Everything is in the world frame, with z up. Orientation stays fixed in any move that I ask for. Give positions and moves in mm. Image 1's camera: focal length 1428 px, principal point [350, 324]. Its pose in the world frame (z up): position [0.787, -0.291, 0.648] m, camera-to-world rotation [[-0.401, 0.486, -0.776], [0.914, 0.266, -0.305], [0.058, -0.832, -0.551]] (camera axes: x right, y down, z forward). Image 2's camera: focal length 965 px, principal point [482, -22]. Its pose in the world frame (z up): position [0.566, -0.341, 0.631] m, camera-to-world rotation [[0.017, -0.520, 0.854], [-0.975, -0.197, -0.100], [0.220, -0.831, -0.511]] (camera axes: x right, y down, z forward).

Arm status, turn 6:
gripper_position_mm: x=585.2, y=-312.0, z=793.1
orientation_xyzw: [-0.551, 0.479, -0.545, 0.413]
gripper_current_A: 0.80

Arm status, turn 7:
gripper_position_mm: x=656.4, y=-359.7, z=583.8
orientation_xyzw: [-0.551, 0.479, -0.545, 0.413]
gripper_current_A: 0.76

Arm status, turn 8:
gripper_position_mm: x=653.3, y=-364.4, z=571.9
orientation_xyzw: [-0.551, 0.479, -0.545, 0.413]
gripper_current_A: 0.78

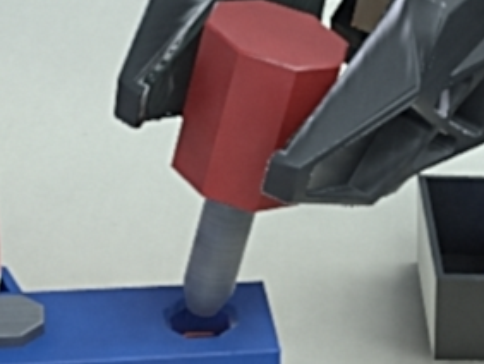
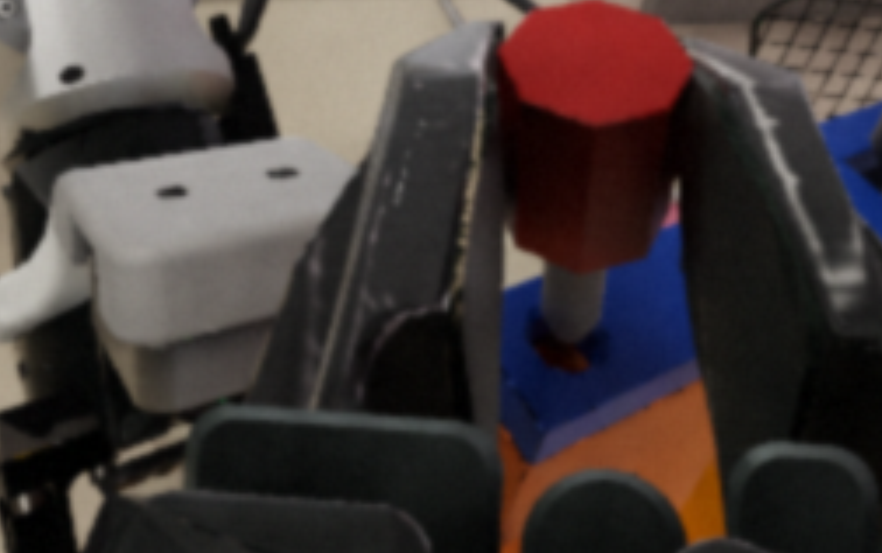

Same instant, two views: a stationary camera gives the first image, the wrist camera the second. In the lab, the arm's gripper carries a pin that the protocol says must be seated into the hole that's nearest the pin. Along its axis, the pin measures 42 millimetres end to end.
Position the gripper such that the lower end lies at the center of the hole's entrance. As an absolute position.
x=653.3, y=-364.6, z=570.5
